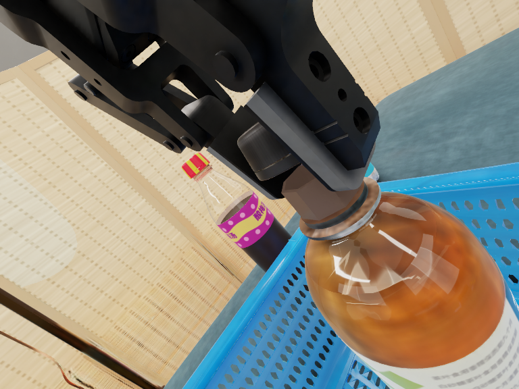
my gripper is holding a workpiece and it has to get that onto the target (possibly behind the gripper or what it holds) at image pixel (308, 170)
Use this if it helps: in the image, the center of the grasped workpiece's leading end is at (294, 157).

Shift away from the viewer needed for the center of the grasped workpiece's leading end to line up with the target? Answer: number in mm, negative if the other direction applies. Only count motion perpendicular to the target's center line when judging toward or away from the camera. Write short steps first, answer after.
Lower end at (294, 157), target at (308, 170)
Gap along the axis ≈ 6.2 mm
Pushed straight on, it lands at (304, 170)
Its miss has a component of 1.9 px away from the viewer
Scale that way ≈ 0.83 px/mm
Offset = 1.9 / 0.83 = 2.3 mm
Final answer: -2.3

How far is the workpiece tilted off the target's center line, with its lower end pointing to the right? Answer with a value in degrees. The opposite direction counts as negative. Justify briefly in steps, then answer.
Lower end at (294, 157)
10 mm back along its center line: (280, 133)
If it were straight, that would be at (277, 135)
The difference has a component of 3.2 px to the right
At about 2.97 px/mm, that's 3.2 / 2.97 = 1.1 mm
Its rear end leans asin(1.1 / 10) = 6° that way, so its lower end points to the left
Final answer: -6

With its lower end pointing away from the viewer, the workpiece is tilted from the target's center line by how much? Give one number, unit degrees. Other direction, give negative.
-4
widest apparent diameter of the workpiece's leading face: 88 px
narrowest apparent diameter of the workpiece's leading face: 13 px
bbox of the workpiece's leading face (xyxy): [259, 133, 334, 181]
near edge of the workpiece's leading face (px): (299, 163)
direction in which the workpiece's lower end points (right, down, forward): [0.55, 0.81, 0.20]
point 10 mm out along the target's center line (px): (291, 148)
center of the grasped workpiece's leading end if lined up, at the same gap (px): (297, 157)
